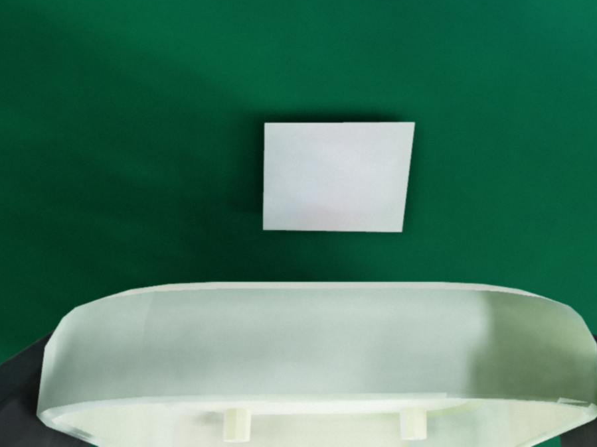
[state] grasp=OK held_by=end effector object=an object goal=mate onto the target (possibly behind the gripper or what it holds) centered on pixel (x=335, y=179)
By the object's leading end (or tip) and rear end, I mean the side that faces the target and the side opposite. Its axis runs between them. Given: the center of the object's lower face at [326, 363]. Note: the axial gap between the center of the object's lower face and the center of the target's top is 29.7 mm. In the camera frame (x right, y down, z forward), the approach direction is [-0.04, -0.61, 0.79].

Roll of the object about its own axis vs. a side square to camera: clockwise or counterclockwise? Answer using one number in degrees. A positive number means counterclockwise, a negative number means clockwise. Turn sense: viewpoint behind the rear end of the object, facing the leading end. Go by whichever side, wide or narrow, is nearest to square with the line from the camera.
0.0
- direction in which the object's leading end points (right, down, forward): [-0.02, -0.92, 0.39]
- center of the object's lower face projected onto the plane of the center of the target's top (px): [331, 214]
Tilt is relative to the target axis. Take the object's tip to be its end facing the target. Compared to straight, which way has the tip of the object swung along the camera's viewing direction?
Toward the camera
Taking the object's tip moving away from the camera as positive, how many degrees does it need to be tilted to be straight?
29.1°
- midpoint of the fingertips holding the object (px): [329, 371]
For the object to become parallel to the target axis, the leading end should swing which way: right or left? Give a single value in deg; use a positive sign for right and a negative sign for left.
1.0
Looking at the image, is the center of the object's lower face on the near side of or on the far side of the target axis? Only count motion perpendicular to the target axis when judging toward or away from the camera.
far side
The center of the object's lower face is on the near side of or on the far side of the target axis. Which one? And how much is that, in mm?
7.3 mm to the far side
